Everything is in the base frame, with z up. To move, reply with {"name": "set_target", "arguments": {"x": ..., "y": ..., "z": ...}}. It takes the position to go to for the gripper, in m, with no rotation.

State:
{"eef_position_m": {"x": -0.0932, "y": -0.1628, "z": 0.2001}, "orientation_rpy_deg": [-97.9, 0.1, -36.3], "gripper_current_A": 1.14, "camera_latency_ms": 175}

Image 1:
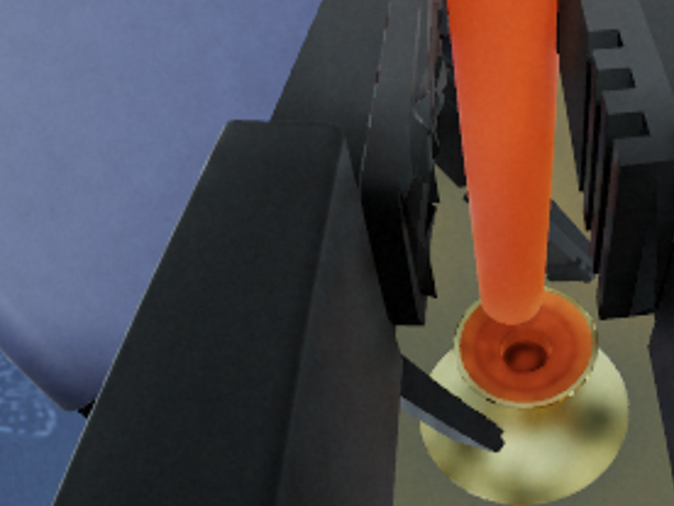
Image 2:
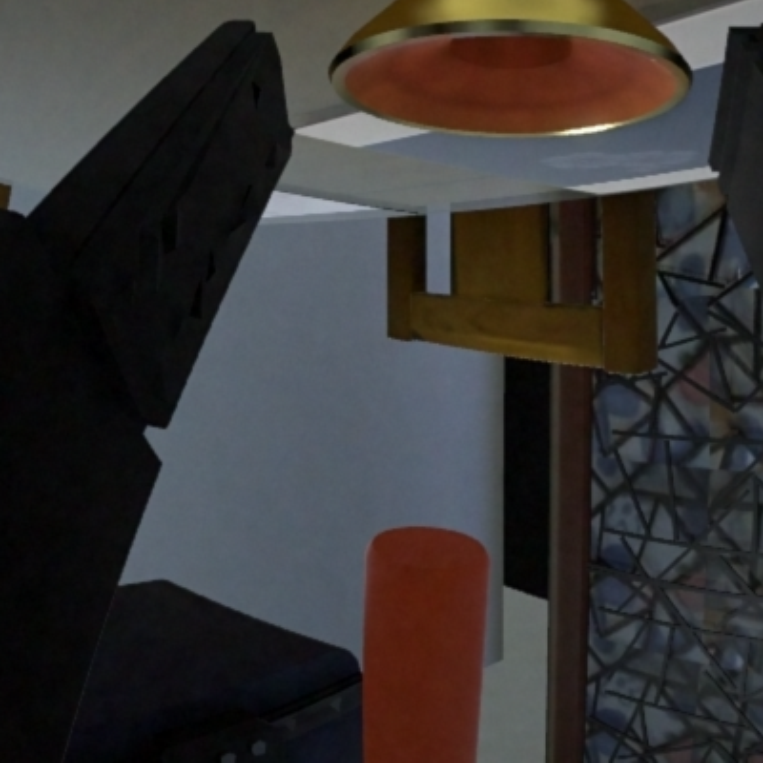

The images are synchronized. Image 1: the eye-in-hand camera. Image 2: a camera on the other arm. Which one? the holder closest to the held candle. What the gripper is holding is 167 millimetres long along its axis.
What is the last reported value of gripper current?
1.14 A
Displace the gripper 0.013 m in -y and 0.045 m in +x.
{"name": "set_target", "arguments": {"x": -0.0482, "y": -0.1758, "z": 0.2001}}
